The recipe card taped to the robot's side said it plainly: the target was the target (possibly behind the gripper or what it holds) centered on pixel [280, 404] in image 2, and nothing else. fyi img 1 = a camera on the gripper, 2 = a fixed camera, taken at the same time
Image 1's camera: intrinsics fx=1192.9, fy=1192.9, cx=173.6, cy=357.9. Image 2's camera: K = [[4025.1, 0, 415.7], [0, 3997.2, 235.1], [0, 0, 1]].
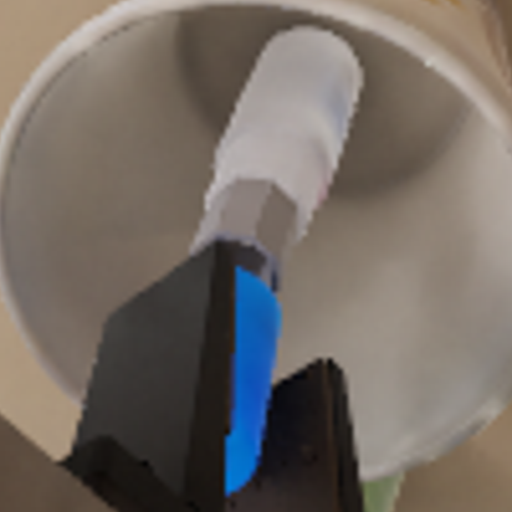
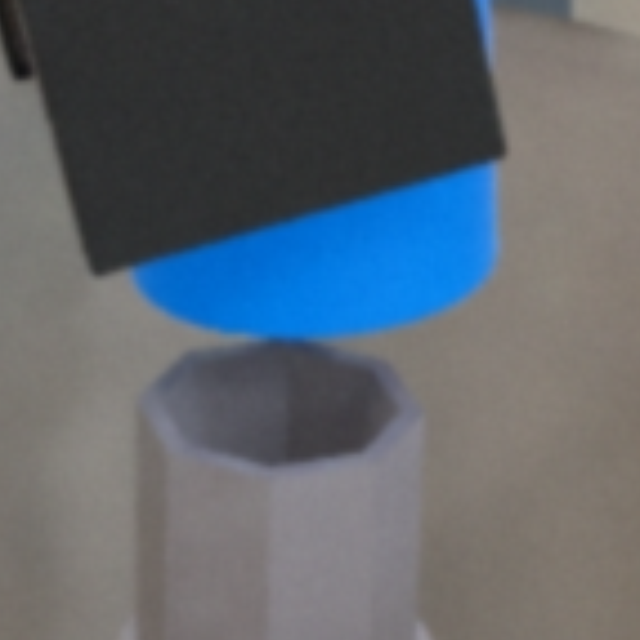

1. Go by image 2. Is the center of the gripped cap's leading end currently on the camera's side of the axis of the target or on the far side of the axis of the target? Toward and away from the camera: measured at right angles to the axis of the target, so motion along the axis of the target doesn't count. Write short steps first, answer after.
Image 2: leading end at (314, 260), target at (280, 404)
Image 1: leading end at (219, 313), target at (234, 270)
Let g be the gap along the axis, d the offset away from image 2's camera, and s the offset to the right in image 2
s ≈ 2.0 mm
In image 2 it looks 9.5 mm out along the axis: 0.87 g + 0.5 d = 9.5
In image 1 it looks 0.2 mm across the axis (right is positive): 0.69 d - 0.73 s = 0.2
Solving: g = 9.5 mm, d = 2.4 mm
Final answer: far side
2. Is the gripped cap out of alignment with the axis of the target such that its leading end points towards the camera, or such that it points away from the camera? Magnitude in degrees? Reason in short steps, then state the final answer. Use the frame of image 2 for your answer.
Leading end at (314, 260)
10 mm back along its center line: (306, 120)
If it were straight, that would be at (317, 123)
The difference has a component of 3.4 px away from the camera
At about 6.72 px/mm, that's 3.4 / 6.72 = 0.5 mm
Its tail end leans asin(0.5 / 10) = 3° that way, so its leading end points towards the camera
Final answer: 3° towards
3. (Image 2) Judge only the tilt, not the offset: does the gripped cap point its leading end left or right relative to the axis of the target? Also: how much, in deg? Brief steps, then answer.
Leading end at (314, 260)
10 mm back along its center line: (306, 120)
If it were straight, that would be at (317, 123)
The difference has a component of 11.1 px left
At about 15.55 px/mm, that's 11.1 / 15.55 = 0.7 mm
Its tail end leans asin(0.7 / 10) = 4° that way, so its leading end points right
Final answer: 4° right
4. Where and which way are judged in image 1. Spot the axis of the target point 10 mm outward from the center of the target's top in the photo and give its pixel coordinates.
(222, 302)
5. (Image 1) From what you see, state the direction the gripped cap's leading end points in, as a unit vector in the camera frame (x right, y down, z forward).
[0.18, -0.67, 0.72]
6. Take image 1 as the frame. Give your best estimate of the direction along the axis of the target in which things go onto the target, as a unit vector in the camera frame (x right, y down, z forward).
[0.26, -0.65, 0.72]
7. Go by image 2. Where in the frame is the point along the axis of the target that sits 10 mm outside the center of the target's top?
(282, 272)
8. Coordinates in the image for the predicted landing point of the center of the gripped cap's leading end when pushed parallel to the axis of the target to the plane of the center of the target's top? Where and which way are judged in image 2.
(311, 387)
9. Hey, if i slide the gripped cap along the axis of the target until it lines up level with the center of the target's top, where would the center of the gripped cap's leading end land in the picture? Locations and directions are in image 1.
(230, 282)
